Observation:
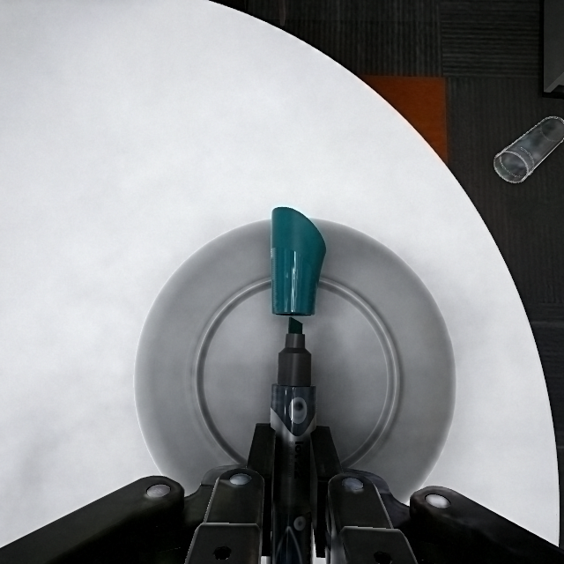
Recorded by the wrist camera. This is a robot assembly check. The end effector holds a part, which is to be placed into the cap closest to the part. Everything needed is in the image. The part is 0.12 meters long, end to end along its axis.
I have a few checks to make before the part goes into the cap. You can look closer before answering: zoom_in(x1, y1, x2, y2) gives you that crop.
zoom_in(230, 300, 340, 410)
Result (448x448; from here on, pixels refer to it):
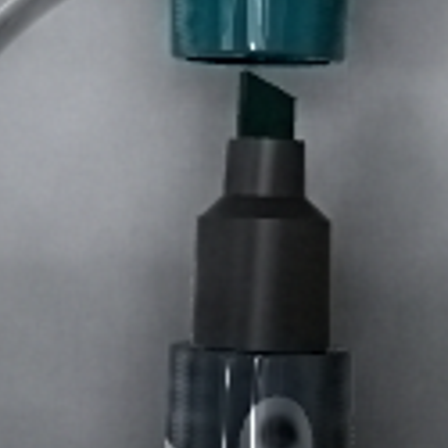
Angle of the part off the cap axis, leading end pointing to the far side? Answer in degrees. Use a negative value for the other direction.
3
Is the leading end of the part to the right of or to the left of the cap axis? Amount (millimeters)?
0.1 mm right
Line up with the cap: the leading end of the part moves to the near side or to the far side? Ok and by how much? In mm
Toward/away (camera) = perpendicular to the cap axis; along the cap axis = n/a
Unclear from this view: somewhere between 12.0 mm to the near side and 11.0 mm to the far side. I'd look again from closer, or from another side.
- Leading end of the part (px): (258, 72)
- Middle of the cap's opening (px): (257, 61)
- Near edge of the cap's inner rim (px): (257, 56)
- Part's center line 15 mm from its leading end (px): (254, 239)
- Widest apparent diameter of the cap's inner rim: 146 px
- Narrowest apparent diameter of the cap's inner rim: 9 px
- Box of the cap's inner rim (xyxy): [184, 56, 331, 65]
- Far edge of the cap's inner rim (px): (257, 65)
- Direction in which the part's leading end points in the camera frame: [0.03, -0.98, 0.19]
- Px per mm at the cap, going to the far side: 0.7
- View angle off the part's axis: 84 degrees
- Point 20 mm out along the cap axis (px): (251, 280)
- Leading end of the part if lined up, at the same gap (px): (257, 73)
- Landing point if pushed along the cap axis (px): (259, 59)
